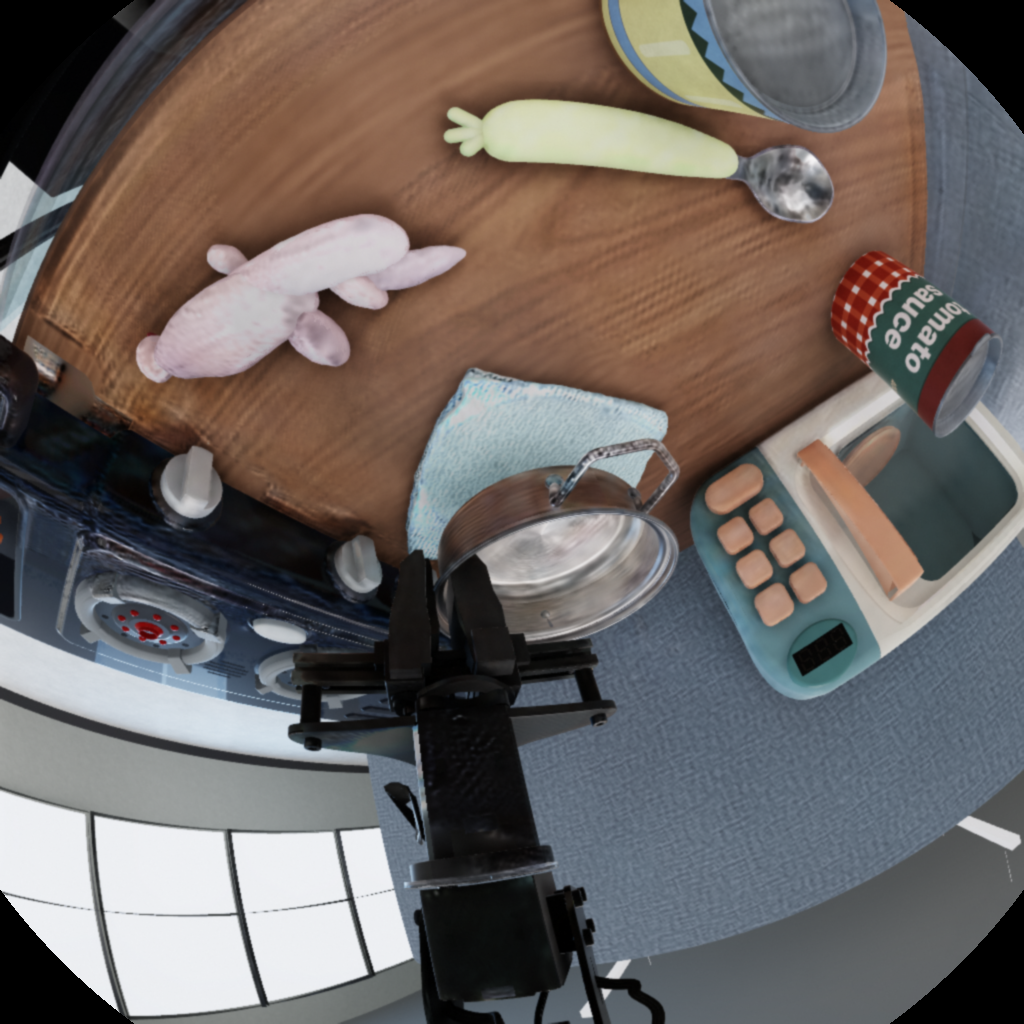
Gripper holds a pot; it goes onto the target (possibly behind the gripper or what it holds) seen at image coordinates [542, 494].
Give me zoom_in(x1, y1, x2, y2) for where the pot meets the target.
zoom_in(260, 250, 730, 720)
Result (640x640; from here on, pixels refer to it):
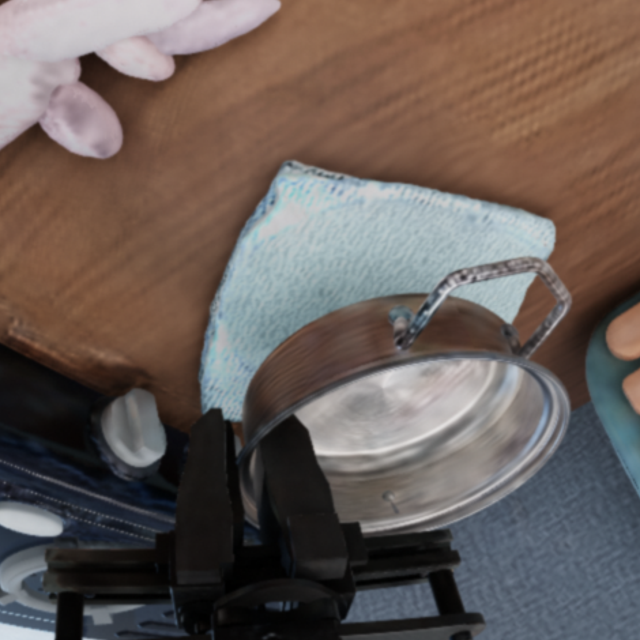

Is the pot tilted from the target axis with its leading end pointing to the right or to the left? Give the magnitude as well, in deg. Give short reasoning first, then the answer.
Leading end at [382, 386]
30 mm back along its center line: [405, 466]
If it were straight, that would be at [411, 466]
The difference has a component of 5.3 px to the left
At about 3.43 px/mm, that's 5.3 / 3.43 = 1.5 mm
Its back end leans asin(1.5 / 30) = 3° that way, so its leading end points to the right
So: right, 3°

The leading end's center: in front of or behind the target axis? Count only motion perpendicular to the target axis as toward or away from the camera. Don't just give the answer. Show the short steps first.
Leading end at [382, 386], target at [384, 332]
Gap along the axis ≈ 33.1 mm
Pushed straight on, it lands at [354, 312]
Its miss has a component of 29.1 px toward the viewer
Scale that way ≈ 1.75 px/mm
Offset = 29.1 / 1.75 = 16.6 mm
So: in front

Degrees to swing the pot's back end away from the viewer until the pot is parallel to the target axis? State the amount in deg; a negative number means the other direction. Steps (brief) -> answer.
Leading end at [382, 386]
30 mm back along its center line: [405, 466]
If it were straight, that would be at [411, 466]
The difference has a component of 1.8 px toward the viewer
At about 1.45 px/mm, that's 1.8 / 1.45 = 1.2 mm
Its back end leans asin(1.2 / 30) = 2° that way, so its leading end points away from the viewer
So: 2
